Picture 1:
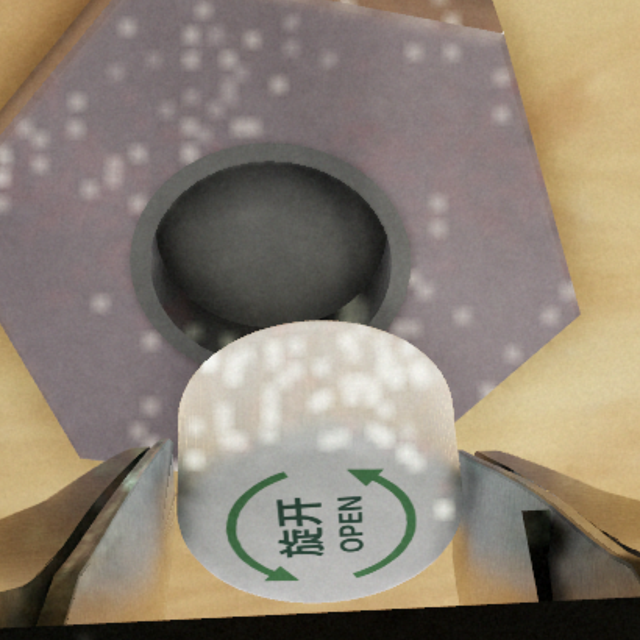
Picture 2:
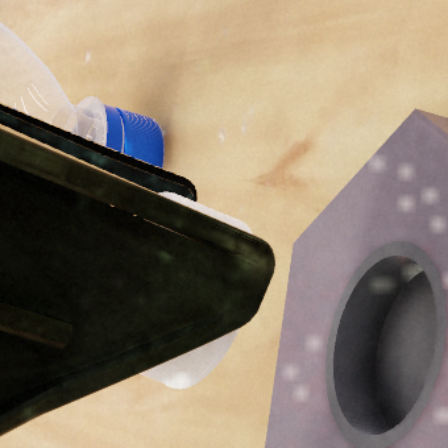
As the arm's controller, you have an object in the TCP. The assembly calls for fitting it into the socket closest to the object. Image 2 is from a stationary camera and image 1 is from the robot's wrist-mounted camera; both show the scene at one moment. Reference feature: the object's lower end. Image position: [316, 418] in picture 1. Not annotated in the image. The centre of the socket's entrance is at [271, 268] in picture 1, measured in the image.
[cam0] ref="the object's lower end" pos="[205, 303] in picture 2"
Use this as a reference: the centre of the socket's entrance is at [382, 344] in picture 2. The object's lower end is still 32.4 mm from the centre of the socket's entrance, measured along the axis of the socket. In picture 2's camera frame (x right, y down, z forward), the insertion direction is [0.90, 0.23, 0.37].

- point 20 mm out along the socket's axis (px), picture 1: [270, 358]
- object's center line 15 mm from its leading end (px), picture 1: [321, 526]
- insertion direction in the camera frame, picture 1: [-0.06, -0.58, 0.81]
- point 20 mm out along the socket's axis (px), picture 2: [283, 322]
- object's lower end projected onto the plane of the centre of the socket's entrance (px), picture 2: [367, 339]
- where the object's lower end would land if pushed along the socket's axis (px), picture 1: [311, 264]
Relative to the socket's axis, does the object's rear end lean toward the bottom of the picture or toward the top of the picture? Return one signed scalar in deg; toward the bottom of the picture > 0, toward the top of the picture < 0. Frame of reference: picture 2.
-9
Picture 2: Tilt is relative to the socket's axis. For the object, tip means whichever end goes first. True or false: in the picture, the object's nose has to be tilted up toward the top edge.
True
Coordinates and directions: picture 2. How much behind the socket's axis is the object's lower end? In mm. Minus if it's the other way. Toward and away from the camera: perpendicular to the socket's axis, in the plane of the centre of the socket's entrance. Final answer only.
+5
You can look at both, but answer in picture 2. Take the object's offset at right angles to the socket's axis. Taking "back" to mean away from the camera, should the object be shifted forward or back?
forward
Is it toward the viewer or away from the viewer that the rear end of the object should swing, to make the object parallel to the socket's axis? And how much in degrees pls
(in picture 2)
away, 1°
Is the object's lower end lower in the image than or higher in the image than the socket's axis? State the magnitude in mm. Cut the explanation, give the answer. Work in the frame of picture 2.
0 mm
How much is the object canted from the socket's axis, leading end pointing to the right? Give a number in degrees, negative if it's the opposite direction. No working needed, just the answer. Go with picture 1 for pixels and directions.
-1
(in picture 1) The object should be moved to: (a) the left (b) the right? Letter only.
a
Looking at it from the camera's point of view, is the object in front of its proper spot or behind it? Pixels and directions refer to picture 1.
front
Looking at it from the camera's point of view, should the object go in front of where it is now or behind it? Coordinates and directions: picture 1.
behind
